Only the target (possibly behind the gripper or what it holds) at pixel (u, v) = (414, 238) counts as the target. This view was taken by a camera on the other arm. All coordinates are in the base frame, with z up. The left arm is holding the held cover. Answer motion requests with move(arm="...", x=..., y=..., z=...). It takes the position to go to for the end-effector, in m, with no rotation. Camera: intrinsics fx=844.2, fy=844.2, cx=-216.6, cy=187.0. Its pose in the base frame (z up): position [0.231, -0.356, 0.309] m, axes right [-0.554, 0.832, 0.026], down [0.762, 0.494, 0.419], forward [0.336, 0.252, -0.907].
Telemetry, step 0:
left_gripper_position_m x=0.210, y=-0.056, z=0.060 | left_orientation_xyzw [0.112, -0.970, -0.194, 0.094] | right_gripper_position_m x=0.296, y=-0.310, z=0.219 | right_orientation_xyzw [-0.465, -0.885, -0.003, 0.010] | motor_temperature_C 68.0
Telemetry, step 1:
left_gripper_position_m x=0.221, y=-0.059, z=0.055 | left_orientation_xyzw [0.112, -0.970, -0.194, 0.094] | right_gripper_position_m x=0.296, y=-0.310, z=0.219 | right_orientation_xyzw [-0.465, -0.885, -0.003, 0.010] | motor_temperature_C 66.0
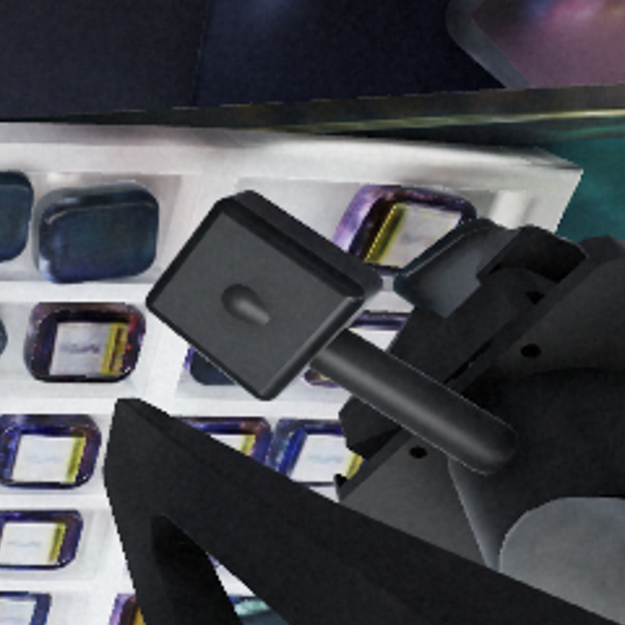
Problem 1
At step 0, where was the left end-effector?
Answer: x=0.210, y=-0.056, z=0.060
